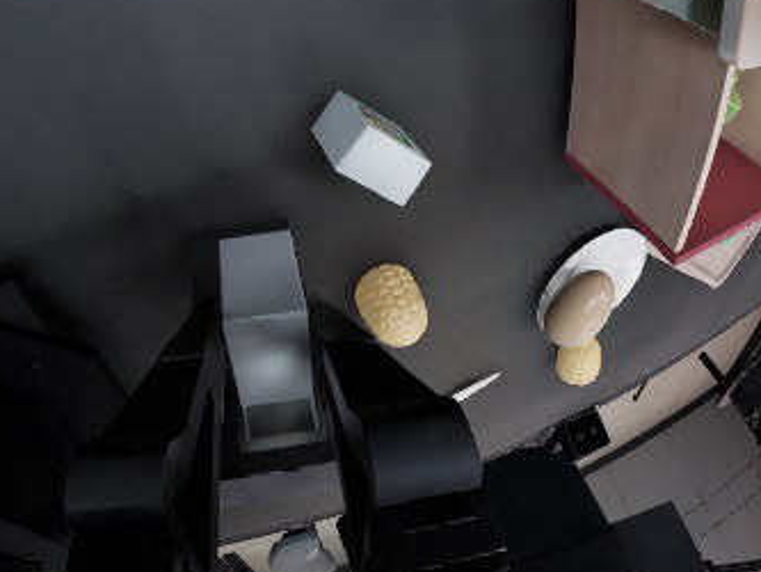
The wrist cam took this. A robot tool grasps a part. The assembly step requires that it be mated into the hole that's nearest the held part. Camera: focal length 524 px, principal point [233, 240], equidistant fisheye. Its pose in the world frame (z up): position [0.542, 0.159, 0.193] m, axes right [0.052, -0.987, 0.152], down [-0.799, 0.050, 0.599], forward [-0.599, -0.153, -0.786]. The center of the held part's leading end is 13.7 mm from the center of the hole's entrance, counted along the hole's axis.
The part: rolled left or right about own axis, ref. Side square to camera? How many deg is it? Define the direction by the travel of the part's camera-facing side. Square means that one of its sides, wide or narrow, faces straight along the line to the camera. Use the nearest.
0.6° left

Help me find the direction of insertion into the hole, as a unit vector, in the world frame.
[-0.98, -0.19, 0.00]

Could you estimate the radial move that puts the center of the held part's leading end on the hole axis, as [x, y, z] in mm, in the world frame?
[0.0, 0.0, 1.6]

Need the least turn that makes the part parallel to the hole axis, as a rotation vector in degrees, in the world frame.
[0, -2, 0]

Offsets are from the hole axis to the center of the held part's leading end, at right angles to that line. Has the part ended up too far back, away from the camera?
Yes

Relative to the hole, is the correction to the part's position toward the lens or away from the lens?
Toward the lens

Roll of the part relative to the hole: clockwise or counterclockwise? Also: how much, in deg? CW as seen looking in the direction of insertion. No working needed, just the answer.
1.3° clockwise

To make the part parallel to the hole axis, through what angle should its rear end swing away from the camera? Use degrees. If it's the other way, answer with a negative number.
-1.6
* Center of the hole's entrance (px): [276, 388]
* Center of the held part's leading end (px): [271, 359]
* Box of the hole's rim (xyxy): [236, 341, 320, 440]
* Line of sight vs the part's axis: 40.0°
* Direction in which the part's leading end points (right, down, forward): [0.14, 0.79, 0.59]
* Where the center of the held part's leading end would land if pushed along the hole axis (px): [275, 384]
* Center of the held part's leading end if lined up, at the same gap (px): [272, 362]
